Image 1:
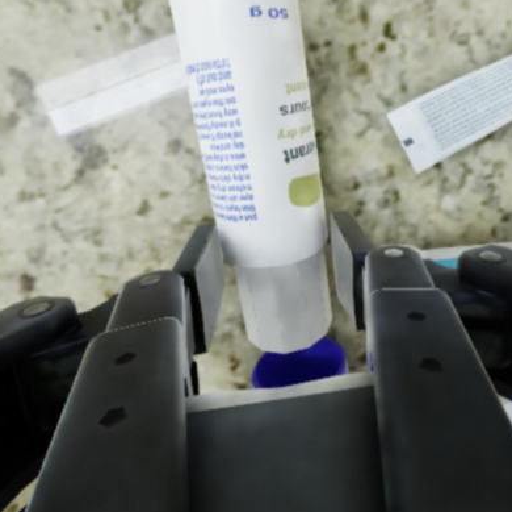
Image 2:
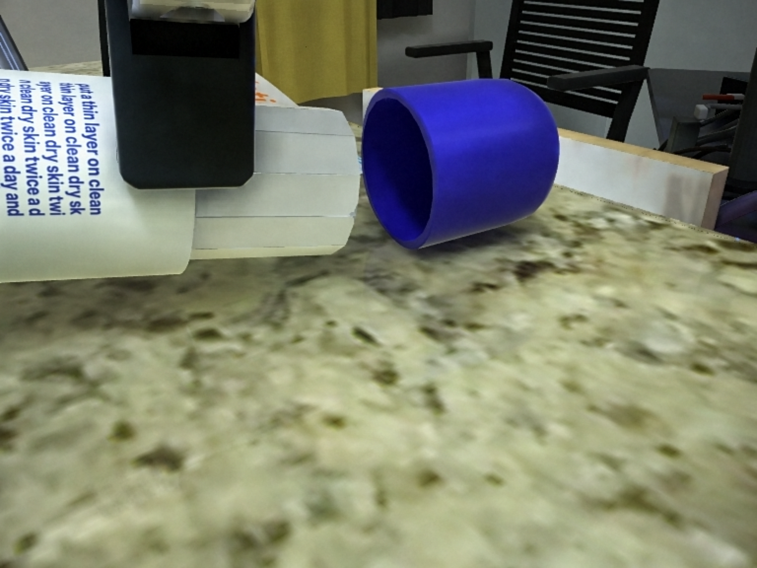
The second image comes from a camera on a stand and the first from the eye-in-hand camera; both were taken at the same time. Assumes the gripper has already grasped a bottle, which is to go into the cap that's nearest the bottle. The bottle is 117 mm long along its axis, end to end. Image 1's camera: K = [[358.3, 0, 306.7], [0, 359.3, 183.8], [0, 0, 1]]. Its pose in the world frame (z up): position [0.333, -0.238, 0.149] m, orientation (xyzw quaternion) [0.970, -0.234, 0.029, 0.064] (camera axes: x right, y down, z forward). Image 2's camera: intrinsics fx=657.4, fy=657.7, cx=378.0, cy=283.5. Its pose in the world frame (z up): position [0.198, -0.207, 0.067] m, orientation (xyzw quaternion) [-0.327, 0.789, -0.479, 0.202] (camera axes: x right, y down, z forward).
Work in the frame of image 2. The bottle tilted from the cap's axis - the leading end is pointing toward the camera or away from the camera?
Away
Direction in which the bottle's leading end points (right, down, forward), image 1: [0.13, 0.95, 0.28]
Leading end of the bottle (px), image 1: (289, 321)
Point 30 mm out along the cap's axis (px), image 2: (275, 192)
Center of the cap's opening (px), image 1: (299, 363)
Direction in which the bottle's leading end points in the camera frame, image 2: [0.89, -0.06, 0.46]
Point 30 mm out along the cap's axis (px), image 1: (285, 289)
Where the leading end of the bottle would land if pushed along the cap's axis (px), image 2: (396, 169)
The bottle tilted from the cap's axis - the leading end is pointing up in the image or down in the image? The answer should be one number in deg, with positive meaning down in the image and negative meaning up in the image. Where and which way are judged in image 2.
10
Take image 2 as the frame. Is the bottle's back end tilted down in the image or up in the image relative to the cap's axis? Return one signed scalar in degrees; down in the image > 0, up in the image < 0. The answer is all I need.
-10
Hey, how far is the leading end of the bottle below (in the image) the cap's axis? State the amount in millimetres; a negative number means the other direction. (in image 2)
-0.3
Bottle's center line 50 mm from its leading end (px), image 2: (87, 178)
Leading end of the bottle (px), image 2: (329, 181)
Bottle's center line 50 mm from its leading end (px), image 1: (268, 197)
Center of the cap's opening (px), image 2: (395, 171)
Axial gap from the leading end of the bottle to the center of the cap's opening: 17.4 mm
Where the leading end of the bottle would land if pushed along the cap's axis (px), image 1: (297, 364)
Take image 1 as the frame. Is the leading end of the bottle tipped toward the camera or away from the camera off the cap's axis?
Away
